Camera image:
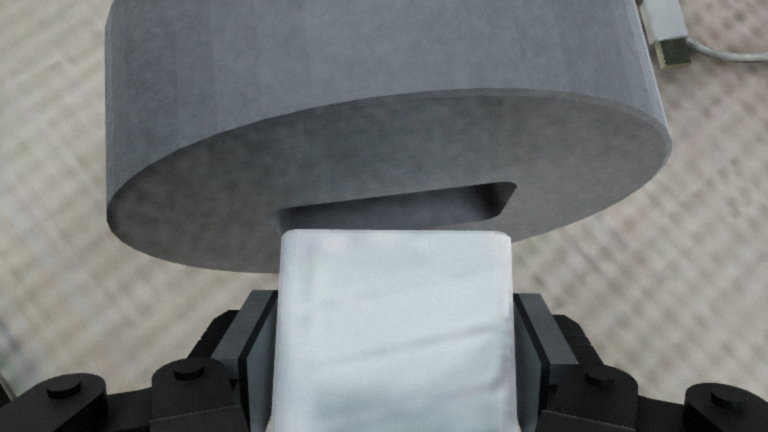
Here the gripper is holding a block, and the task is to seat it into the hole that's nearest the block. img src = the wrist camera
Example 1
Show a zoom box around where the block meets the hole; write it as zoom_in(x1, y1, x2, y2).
zoom_in(60, 2, 490, 432)
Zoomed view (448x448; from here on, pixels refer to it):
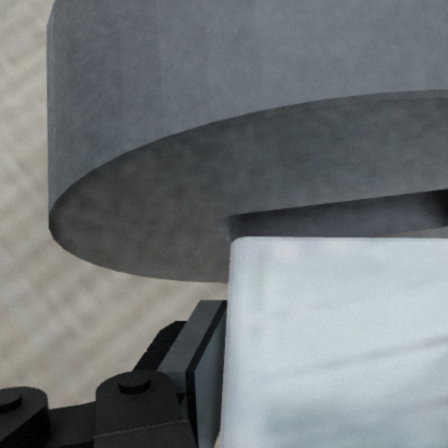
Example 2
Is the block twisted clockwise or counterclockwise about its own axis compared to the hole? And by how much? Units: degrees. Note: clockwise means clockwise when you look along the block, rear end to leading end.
2° counterclockwise
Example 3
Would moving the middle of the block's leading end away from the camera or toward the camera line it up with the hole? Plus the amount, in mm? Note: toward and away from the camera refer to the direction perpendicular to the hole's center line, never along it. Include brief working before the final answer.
Leading end at x=350, y=249, hole at x=346, y=222
Gap along the axis ≈ 6.8 mm
Pushed straight in, it lands at x=346, y=221
Its miss has a component of 0.3 px toward the camera
Scale that way ≈ 1.16 px/mm
Offset = 0.3 / 1.16 = 0.3 mm
Final answer: 0.3 mm away
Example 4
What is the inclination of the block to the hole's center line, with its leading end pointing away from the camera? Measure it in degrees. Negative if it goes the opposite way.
-1
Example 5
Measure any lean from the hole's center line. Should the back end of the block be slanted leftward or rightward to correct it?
It should be slanted rightward.
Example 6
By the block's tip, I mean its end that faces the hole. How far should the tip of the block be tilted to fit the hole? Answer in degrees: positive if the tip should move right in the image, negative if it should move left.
-8°
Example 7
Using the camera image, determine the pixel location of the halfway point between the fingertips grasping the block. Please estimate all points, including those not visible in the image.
x=349, y=348
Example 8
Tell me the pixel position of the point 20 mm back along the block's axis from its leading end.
x=349, y=337
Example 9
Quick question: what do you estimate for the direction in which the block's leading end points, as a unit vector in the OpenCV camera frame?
[0.02, -0.97, 0.26]
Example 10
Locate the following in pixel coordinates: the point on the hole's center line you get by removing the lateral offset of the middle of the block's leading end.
x=350, y=250
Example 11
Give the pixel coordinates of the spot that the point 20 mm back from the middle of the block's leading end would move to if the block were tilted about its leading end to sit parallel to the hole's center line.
x=361, y=336
